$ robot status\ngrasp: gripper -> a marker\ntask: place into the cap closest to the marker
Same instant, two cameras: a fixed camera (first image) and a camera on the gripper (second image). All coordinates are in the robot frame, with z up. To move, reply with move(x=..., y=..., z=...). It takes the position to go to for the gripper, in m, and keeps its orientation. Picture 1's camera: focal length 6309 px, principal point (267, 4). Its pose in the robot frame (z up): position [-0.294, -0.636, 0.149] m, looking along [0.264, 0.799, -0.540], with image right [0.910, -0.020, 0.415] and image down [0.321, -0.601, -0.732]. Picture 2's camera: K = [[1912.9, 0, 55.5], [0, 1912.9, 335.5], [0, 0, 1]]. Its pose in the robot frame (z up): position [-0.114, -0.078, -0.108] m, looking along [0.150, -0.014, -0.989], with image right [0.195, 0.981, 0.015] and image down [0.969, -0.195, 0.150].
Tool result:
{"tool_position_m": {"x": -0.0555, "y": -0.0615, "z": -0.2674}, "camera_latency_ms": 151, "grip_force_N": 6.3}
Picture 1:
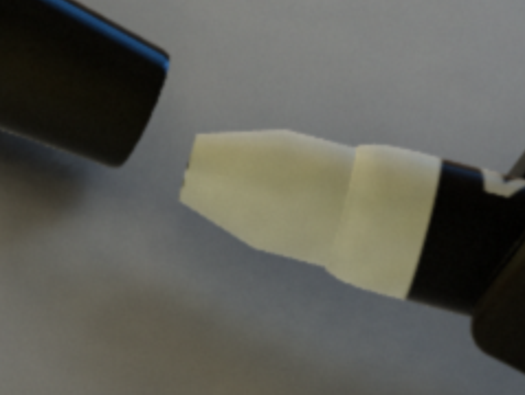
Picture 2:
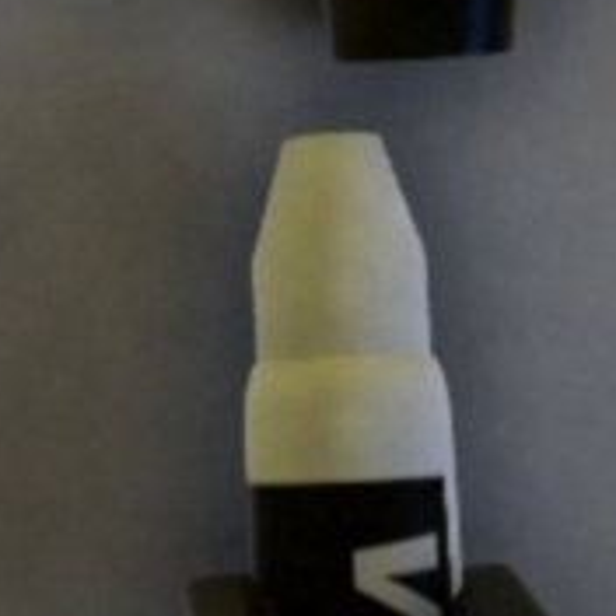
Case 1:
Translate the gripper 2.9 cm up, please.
move(x=-0.0555, y=-0.0615, z=-0.2384)
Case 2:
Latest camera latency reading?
151 ms
